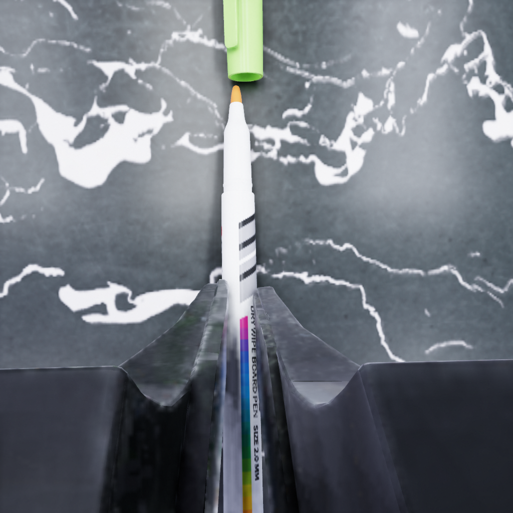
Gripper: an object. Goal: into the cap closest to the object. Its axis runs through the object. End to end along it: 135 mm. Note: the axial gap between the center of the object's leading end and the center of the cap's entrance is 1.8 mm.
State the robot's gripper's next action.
Tilt the object's tail end 16 degrees further from the camera, pivoting on its leading end. Shift the object 3.1 mm to the right and 3.1 mm nearer to the camera. Then guide it straight in.
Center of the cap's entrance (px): (245, 77)
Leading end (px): (236, 86)
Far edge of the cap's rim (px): (245, 81)
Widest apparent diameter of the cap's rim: 30 px
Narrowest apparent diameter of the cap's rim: 8 px
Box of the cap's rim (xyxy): [230, 72, 260, 81]
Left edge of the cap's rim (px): (230, 77)
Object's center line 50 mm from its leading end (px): (238, 240)
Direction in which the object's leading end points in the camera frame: [-0.02, -0.98, 0.20]
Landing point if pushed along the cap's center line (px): (235, 80)
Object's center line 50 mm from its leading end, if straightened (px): (240, 244)
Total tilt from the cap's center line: 16 degrees
